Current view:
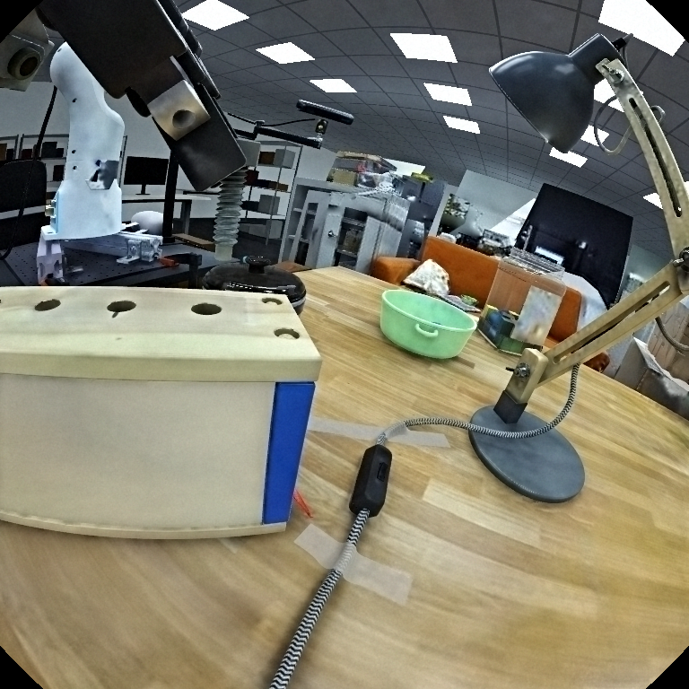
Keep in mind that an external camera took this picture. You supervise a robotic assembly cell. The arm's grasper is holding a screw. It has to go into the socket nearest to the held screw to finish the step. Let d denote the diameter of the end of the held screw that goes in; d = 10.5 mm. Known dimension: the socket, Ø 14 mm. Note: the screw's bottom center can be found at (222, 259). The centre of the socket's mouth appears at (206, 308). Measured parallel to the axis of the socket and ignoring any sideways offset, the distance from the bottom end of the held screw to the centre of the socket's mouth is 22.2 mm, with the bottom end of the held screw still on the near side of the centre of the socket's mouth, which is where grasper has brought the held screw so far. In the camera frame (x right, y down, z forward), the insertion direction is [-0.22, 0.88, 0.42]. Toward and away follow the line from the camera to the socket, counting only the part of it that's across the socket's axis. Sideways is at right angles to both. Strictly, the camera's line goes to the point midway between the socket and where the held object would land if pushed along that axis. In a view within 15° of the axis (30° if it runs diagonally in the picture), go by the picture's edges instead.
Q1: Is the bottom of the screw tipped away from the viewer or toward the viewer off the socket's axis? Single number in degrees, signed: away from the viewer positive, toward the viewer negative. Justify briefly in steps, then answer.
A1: If it were straight, the screw would be seen about 77° from end-on
It's seen about 74° from end-on
Its top leans 77 - 74 = 3° toward the viewer, so its bottom points away from the viewer
=> 3
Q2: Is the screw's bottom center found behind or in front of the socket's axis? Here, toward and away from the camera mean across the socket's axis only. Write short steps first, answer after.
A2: Bottom at (222, 259), socket at (206, 308)
Gap along the axis ≈ 22.2 mm
Pushed straight in, it lands at (218, 306)
Its miss has a component of 3.1 px away from the viewer
Scale that way ≈ 0.82 px/mm
Offset = 3.1 / 0.82 = 3.8 mm
=> Behind
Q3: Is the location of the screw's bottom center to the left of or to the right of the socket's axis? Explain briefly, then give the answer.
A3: Bottom at (222, 259), socket at (206, 308)
Gap along the axis ≈ 22.2 mm
Pushed straight in, it lands at (218, 306)
Its miss has a component of 12.3 px to the right
Scale that way ≈ 2.14 px/mm
Offset = 12.3 / 2.14 = 5.7 mm
=> Right
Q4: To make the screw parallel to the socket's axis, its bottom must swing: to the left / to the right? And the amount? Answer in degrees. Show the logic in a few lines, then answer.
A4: Bottom at (222, 259)
50 mm back along its center line: (239, 144)
If it were straight, that would be at (241, 145)
The difference has a component of 1.8 px to the left
At about 2.41 px/mm, that's 1.8 / 2.41 = 0.7 mm
Its top leans asin(0.7 / 50) = 1° that way, so its bottom points to the right
=> Left, 1 degree
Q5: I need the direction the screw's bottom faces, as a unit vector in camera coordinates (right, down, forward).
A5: [-0.22, 0.85, 0.47]
